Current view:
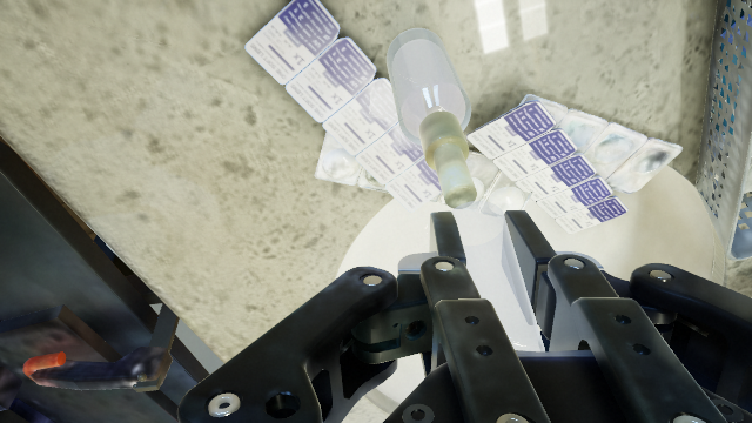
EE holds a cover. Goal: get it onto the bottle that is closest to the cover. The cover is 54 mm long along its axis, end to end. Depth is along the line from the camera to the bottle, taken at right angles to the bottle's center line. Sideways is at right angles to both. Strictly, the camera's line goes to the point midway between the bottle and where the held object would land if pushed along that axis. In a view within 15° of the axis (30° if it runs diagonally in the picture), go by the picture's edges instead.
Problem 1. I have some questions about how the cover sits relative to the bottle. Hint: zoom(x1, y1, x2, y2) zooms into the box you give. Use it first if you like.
zoom(360, 130, 570, 340)
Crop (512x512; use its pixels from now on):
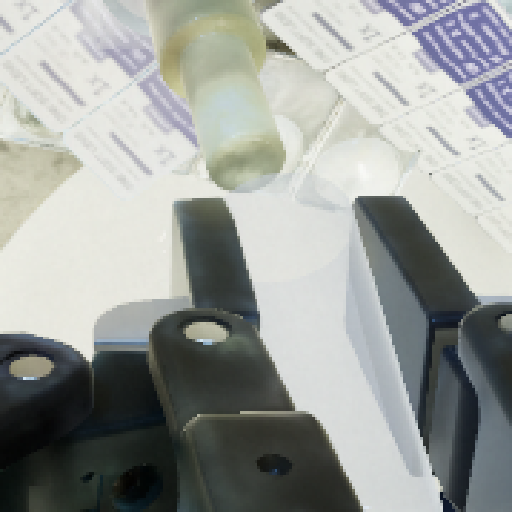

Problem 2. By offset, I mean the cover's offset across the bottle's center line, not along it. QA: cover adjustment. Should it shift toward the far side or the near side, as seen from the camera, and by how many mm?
Near side, 1.9 mm

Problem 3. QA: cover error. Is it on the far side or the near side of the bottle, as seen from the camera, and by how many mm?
Far side, 1.9 mm

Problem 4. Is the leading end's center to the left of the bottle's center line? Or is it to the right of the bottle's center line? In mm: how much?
1.5 mm right

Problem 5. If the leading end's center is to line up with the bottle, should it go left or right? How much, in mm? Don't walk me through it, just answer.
1.5 mm left

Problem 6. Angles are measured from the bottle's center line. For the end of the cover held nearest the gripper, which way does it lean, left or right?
left

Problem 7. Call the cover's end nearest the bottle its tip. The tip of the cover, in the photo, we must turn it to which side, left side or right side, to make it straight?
left

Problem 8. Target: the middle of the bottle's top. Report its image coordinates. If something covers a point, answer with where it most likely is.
(247, 166)

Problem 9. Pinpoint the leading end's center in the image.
(278, 229)

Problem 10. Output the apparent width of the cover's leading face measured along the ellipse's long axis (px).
152

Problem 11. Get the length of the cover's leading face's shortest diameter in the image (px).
107

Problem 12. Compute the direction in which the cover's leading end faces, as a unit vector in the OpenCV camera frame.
[-0.01, -0.65, 0.76]

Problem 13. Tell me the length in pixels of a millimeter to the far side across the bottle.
5.1

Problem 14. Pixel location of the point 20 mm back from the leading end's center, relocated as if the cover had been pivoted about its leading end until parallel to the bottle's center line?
(312, 332)

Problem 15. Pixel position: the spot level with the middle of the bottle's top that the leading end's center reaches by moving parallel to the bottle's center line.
(260, 172)
